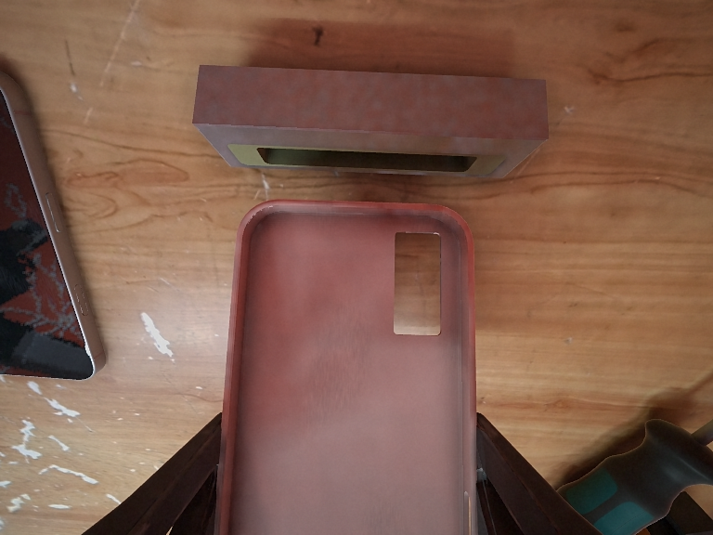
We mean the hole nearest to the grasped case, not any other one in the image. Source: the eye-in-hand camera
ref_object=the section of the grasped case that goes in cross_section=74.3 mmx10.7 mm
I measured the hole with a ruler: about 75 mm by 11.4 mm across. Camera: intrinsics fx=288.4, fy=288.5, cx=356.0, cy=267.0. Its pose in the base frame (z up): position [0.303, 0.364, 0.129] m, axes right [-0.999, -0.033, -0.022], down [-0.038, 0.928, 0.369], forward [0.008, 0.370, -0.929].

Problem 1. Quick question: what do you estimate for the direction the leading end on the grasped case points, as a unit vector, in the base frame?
[0.01, -0.88, -0.47]

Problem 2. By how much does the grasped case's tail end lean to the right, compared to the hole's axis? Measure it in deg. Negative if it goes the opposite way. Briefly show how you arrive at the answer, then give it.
Leading end at (356, 205)
50 mm back along its center line: (351, 359)
If it were straight, that would be at (350, 360)
The difference has a component of 1.5 px to the right
At about 3.2 px/mm, that's 1.5 / 3.2 = 0.5 mm
Its tail end leans asin(0.5 / 50) = 1° that way, so its leading end points to the left
So: +1

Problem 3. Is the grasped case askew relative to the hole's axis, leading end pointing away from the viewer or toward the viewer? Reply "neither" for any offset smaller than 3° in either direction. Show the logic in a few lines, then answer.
If it were straight, the grasped case would be seen about 70° from end-on
It's seen about 71° from end-on
Its tail end leans 71 - 70 = 1° away from the viewer, so its leading end points toward the viewer
So: neither

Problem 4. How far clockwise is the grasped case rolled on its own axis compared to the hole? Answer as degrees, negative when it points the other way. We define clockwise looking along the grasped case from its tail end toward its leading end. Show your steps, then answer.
Across its leading end, its midline runs from (265, 202) to (446, 208)
Matched to the hole, that would run from (266, 202) to (446, 208)
So it's rolled about 0°
So: 0

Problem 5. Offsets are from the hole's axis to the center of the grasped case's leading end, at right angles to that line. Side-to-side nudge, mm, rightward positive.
2.8 mm

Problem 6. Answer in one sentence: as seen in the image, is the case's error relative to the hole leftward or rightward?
Its error is leftward.

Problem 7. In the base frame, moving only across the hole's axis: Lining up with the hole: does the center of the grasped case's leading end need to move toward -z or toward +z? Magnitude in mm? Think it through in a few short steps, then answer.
Move to the right ≈ 2.8 mm, along [-1.00, 0.00, 0.00]
Move away from the viewer ≈ 3.7 mm, along [0.00, 0.49, -0.87]
z: 2.8 × 0.0 + 3.7 × -0.87 = -3.2 mm
So: -z, 3.2 mm

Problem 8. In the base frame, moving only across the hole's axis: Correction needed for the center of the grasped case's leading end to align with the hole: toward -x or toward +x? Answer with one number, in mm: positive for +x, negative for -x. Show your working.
Move to the right ≈ 2.8 mm, along [-1.00, 0.00, 0.00]
Move away from the viewer ≈ 3.7 mm, along [0.00, 0.49, -0.87]
x: 2.8 × -1.0 + 3.7 × 0.0 = -2.8 mm
So: -2.8

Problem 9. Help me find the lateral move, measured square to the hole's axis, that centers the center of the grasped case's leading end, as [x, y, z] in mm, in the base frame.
[-2.8, 1.8, -3.3]

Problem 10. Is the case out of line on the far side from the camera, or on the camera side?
On the camera side, 3.7 mm.

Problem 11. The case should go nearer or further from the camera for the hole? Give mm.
Further, 3.7 mm.

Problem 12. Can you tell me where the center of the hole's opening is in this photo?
(366, 160)

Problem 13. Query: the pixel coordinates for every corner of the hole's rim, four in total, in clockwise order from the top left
(255, 147), (478, 156), (465, 172), (265, 164)

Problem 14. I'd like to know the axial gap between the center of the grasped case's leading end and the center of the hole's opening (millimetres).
18.0 mm

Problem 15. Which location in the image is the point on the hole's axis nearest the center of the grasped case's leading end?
(364, 209)

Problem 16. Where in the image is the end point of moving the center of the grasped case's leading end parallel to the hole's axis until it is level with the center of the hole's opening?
(358, 154)
